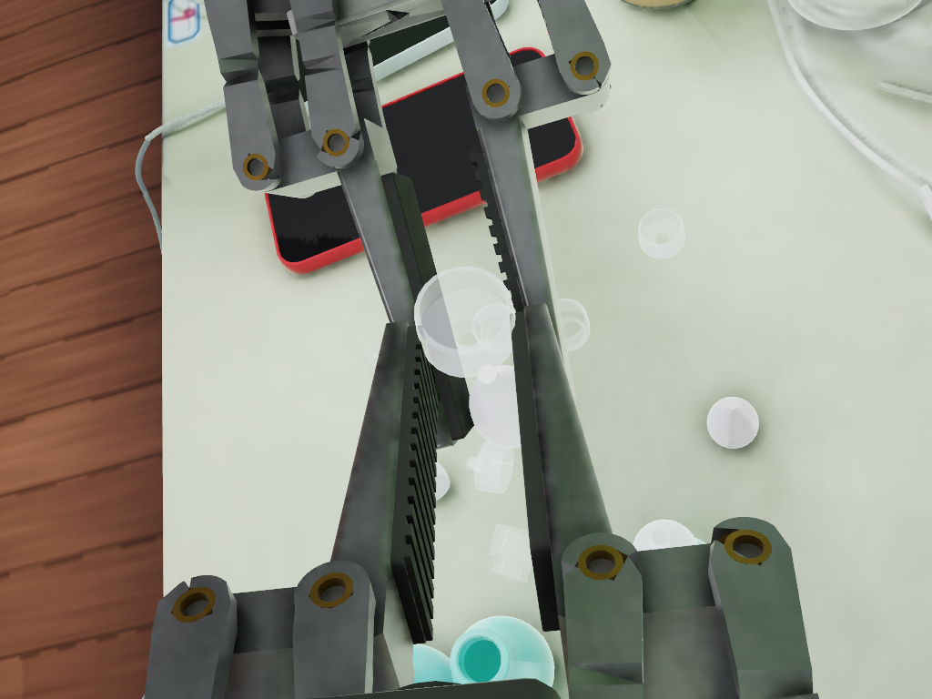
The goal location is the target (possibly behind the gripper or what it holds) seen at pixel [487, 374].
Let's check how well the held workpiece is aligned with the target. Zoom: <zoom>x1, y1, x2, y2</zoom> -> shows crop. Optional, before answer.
<zoom>420, 290, 540, 410</zoom>
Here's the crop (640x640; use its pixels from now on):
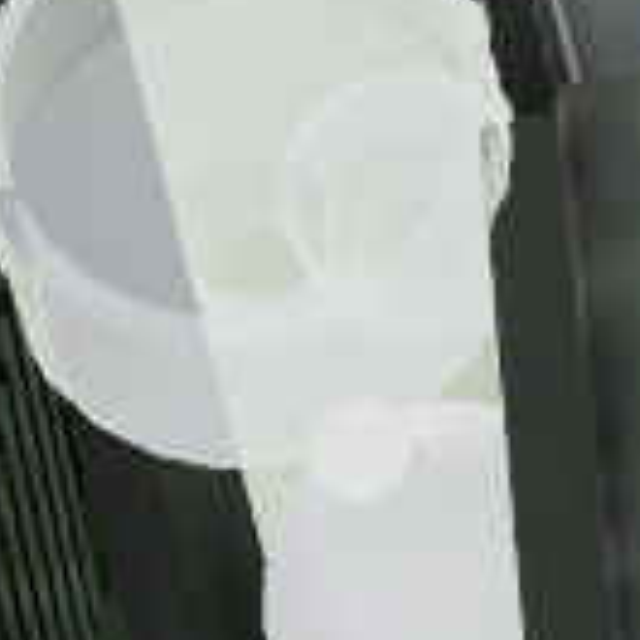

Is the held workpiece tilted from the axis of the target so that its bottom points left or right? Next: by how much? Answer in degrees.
10.4° left

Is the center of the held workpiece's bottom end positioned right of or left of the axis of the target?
right
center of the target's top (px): [360, 449]
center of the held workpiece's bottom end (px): [269, 289]
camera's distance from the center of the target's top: 20.7 cm
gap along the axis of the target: 17.4 mm
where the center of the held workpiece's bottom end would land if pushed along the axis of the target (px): [375, 450]
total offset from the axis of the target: 0.7 mm
